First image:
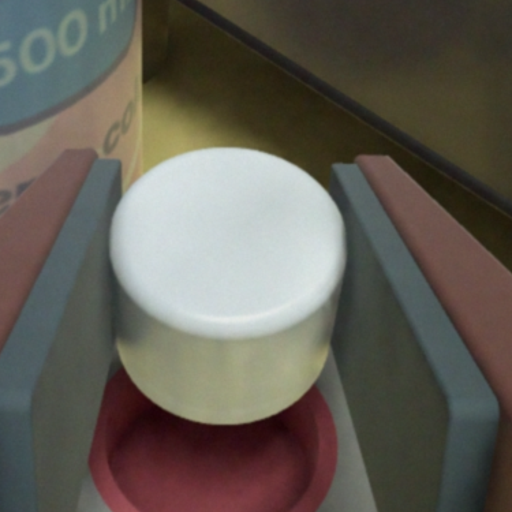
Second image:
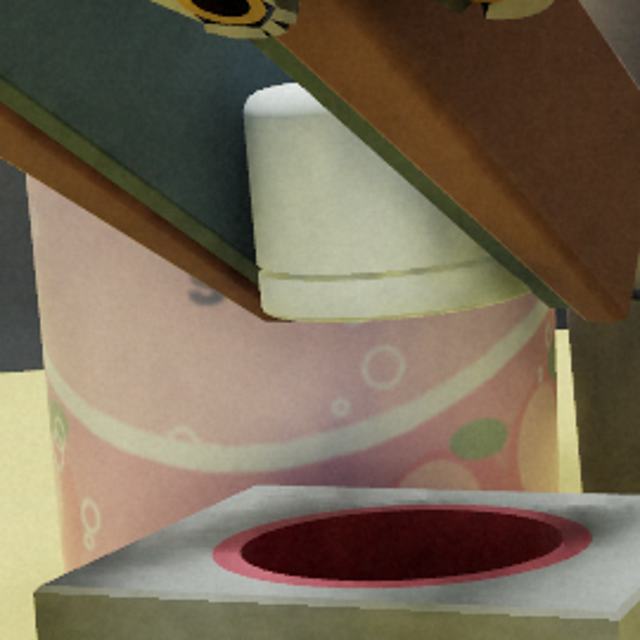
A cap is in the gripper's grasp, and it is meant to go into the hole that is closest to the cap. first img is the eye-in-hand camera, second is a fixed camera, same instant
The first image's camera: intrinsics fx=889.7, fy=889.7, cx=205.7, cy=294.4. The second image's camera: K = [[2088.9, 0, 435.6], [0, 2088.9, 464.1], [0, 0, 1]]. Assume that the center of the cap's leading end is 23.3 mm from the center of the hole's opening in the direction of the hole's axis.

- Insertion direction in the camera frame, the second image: [0.04, 0.98, 0.18]
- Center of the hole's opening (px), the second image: (402, 542)
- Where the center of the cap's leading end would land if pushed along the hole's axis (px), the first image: (214, 426)
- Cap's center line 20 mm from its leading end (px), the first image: (228, 228)
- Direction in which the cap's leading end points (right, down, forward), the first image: [-0.01, 0.57, 0.82]
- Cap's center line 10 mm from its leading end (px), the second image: (392, 189)
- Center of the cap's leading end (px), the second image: (403, 296)
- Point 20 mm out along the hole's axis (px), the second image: (392, 333)

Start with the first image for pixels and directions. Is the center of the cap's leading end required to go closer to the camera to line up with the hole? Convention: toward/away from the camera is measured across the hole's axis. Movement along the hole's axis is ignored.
Yes

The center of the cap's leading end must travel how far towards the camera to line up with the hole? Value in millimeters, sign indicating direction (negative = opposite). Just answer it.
1.7
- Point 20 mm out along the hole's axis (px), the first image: (218, 356)
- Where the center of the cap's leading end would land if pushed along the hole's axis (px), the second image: (414, 539)

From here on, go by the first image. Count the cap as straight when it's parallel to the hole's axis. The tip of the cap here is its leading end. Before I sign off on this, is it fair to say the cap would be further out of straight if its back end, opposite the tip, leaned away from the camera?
No

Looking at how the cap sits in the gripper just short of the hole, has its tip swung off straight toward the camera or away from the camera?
Its tip has swung 4° away from the camera.
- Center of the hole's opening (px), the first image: (212, 436)
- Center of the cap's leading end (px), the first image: (222, 330)

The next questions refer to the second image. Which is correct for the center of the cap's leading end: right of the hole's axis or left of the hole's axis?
Right

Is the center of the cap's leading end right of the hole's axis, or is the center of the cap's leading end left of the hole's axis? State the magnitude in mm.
Right, 1.2 mm
